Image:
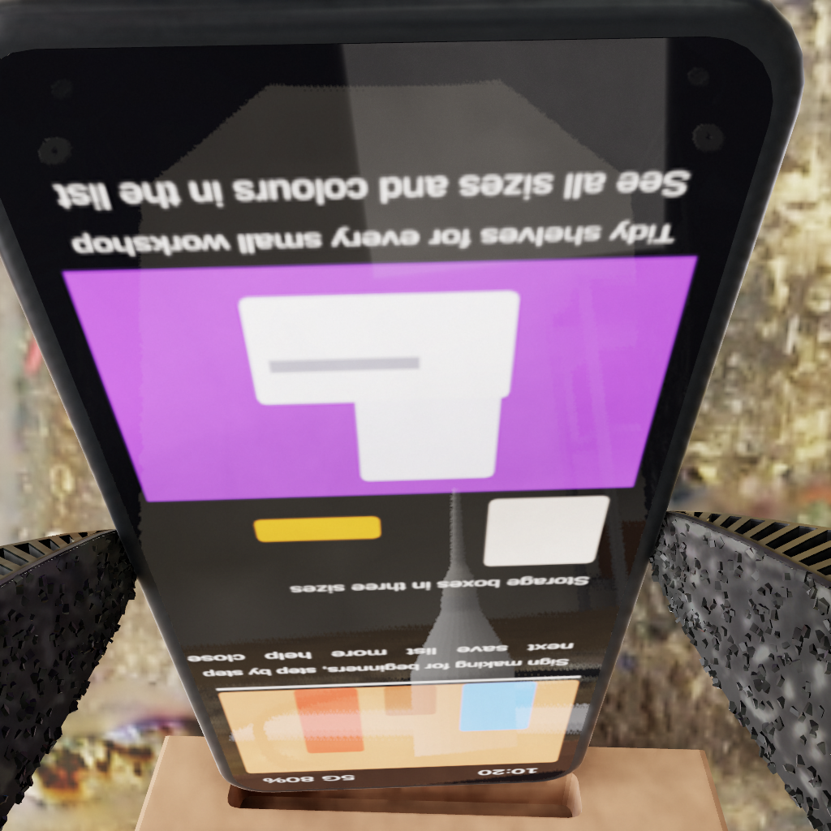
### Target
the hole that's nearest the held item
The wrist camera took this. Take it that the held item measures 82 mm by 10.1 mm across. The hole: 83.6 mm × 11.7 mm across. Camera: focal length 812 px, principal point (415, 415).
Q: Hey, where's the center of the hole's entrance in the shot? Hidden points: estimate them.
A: (404, 789)
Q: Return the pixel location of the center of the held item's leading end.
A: (403, 769)
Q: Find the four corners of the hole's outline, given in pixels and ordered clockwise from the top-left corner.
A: (235, 762), (576, 771), (583, 818), (224, 808)
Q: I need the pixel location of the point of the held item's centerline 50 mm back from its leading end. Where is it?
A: (399, 662)
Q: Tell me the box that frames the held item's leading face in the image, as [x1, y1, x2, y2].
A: [251, 744, 552, 794]
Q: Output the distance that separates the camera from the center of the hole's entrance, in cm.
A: 21.4 cm
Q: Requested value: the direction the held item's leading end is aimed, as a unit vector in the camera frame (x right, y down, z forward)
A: [0.01, 0.72, 0.70]
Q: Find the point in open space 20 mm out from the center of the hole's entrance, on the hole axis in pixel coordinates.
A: (403, 738)
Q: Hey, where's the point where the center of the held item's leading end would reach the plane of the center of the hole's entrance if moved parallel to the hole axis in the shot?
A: (403, 783)
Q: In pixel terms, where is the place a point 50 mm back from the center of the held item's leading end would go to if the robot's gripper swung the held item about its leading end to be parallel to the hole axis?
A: (400, 622)
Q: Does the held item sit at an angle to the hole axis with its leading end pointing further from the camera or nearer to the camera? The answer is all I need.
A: further
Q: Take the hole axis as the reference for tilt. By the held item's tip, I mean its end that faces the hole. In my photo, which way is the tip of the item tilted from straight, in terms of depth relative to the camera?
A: Away from the camera
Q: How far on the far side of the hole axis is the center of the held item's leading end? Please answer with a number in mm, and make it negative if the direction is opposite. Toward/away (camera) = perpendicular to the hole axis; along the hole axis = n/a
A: 1.6
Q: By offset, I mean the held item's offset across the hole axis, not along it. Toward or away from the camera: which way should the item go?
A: Toward the camera
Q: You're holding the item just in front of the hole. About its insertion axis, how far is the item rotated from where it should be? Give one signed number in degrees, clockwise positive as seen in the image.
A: -4°
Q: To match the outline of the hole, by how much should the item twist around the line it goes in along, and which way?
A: Clockwise, 4°.
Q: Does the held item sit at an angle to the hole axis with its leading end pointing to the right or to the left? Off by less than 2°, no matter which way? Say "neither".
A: neither
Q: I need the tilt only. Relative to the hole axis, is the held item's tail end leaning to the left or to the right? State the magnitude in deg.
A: 0°
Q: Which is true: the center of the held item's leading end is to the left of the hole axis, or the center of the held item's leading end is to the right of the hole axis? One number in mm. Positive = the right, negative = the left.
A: -0.2
